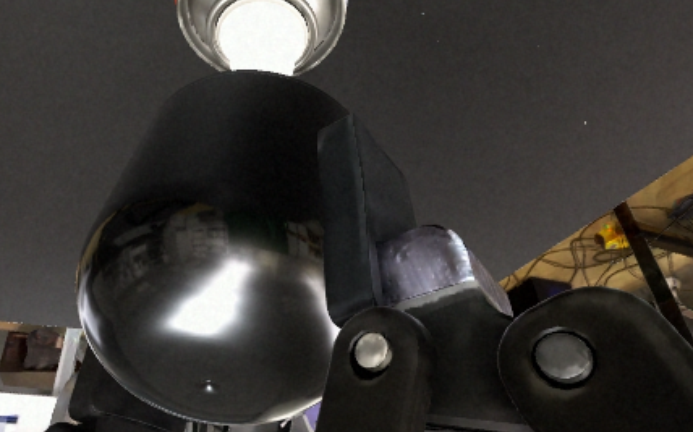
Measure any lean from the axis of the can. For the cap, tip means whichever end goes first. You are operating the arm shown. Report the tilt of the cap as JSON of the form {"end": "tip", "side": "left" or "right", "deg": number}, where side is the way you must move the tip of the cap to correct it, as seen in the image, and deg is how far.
{"end": "tip", "side": "left", "deg": 8.2}

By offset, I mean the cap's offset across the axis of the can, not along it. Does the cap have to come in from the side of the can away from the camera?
No

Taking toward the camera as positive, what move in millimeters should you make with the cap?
-2.4 mm

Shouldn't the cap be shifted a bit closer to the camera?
No

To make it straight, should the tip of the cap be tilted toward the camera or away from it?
The tip should be tilted 15.2° toward the camera.
